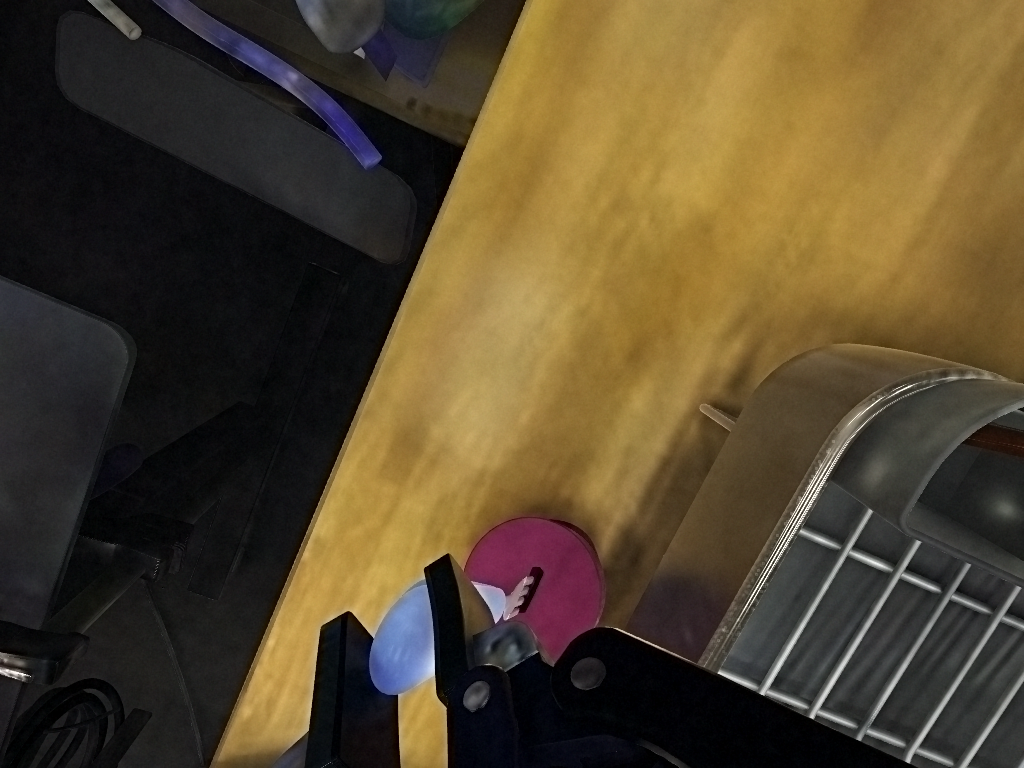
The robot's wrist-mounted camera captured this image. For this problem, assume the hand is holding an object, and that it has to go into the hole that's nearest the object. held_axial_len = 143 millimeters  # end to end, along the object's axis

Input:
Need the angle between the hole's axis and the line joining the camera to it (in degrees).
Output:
11

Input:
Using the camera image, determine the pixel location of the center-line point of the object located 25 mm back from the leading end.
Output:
(511, 600)

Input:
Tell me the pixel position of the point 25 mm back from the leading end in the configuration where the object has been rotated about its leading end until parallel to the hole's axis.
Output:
(512, 598)

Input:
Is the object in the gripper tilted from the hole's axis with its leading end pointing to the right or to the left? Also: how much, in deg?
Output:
0°

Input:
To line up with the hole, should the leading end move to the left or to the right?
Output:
left

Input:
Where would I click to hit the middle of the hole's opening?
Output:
(529, 589)

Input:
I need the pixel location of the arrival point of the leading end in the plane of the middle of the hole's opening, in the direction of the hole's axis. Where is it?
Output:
(535, 592)

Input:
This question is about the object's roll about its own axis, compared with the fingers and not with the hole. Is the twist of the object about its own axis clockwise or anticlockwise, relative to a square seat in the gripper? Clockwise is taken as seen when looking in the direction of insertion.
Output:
anticlockwise

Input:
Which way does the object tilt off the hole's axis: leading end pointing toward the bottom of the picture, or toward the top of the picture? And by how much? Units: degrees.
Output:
1° up

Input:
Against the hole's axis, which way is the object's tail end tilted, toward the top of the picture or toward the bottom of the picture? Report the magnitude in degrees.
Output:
1° down

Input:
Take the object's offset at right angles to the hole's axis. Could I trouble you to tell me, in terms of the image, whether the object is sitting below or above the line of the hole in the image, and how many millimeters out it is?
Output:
Below, 1 mm

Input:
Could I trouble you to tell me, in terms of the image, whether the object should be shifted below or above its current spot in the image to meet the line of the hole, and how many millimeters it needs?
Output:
Above, 1 mm
